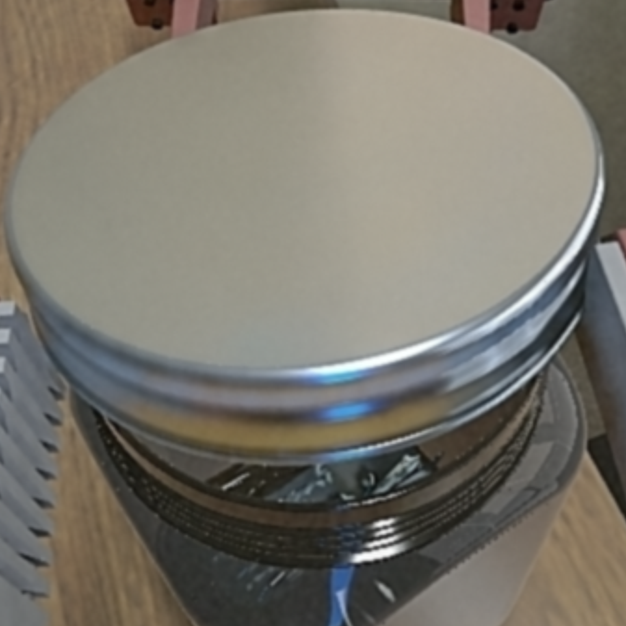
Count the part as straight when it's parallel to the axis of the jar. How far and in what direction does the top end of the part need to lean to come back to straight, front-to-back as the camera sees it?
7° toward the camera
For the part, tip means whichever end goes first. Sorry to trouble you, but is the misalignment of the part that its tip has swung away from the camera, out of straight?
No
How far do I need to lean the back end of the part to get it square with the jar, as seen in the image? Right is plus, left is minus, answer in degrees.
3°
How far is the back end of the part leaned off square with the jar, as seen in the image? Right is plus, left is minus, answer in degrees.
-3°
